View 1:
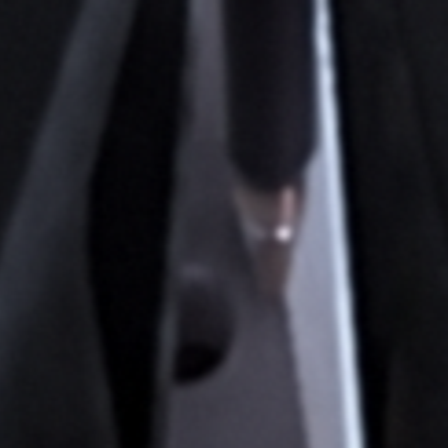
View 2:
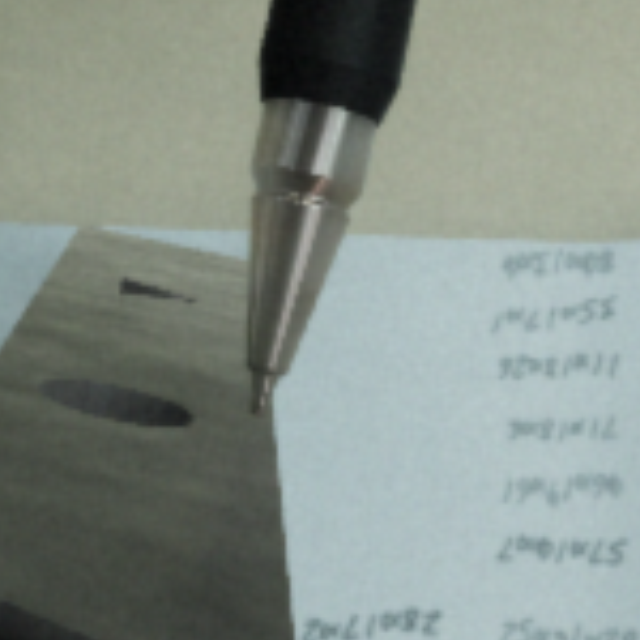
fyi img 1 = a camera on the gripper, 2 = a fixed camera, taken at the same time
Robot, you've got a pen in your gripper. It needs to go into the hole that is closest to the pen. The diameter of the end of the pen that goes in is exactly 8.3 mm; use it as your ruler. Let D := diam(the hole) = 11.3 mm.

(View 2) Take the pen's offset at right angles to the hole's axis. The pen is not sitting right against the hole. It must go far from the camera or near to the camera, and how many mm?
Far from the camera, by 0.8 mm.
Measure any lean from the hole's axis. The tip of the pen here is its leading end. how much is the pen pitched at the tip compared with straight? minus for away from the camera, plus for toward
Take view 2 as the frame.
+13°
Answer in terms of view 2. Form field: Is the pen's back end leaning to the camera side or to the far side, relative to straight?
The back end leans 13° to the far side.
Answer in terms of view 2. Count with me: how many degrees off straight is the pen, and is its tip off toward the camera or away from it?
13 degrees, toward the camera.
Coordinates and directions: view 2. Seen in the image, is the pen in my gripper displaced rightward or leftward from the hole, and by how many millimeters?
Rightward, 9.9 mm
